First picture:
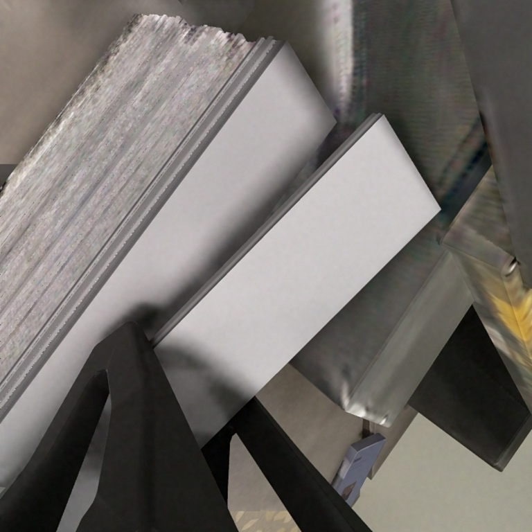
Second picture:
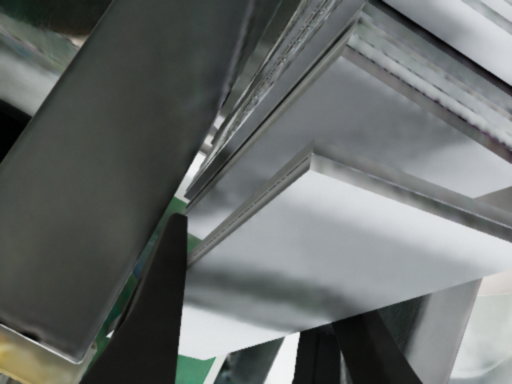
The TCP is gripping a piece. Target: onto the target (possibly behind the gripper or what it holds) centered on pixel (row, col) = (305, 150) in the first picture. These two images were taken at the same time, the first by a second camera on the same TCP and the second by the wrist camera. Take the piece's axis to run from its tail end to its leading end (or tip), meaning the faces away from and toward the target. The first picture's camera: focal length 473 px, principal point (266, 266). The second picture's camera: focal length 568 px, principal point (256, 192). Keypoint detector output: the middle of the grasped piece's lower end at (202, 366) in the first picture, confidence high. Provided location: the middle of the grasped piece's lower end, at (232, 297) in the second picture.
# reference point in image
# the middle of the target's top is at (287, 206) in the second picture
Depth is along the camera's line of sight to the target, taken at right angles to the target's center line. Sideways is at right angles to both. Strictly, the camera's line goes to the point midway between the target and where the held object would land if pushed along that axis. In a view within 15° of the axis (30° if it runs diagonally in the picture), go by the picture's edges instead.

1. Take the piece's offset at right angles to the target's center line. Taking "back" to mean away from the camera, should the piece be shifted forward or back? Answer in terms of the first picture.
forward
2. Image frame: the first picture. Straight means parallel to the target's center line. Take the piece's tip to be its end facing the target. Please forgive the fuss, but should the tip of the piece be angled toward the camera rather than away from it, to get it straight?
Yes
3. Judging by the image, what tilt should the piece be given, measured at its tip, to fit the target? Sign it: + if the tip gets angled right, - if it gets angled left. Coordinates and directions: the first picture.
-12°
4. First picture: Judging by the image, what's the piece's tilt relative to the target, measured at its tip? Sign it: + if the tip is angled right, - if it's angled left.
12°
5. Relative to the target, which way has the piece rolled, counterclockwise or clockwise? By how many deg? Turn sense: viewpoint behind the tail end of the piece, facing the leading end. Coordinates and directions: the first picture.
Clockwise, 3°
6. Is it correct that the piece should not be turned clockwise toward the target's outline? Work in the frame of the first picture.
Yes
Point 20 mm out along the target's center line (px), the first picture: (185, 340)
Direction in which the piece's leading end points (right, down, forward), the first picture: [-0.40, -0.45, 0.80]
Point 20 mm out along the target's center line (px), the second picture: (254, 274)
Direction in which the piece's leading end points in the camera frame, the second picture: [0.17, -0.89, 0.43]
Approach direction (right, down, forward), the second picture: [0.43, -0.84, 0.33]
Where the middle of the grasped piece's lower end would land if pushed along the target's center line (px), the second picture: (281, 199)
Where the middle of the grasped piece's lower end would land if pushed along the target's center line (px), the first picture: (153, 314)
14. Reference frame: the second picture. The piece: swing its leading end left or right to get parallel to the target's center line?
Right
